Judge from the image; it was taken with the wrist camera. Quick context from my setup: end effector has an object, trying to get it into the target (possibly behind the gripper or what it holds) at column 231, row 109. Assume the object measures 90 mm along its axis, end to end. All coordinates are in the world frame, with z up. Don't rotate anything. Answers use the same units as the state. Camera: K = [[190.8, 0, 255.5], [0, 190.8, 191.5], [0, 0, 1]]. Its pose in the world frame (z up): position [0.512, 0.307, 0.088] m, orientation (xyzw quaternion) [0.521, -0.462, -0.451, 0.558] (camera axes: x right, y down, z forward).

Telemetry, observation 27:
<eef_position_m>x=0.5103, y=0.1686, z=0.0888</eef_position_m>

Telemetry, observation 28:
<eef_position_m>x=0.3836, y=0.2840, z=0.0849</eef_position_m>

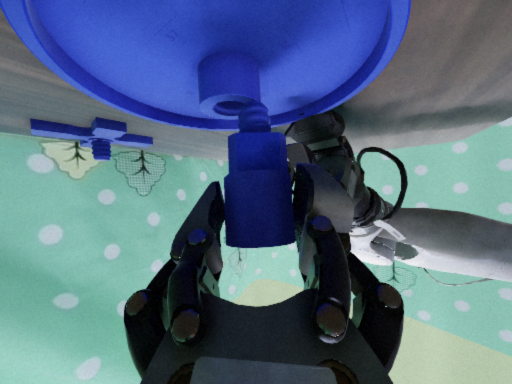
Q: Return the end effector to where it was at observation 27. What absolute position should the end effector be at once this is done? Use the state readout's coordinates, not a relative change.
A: x=0.5103, y=0.1686, z=0.0888
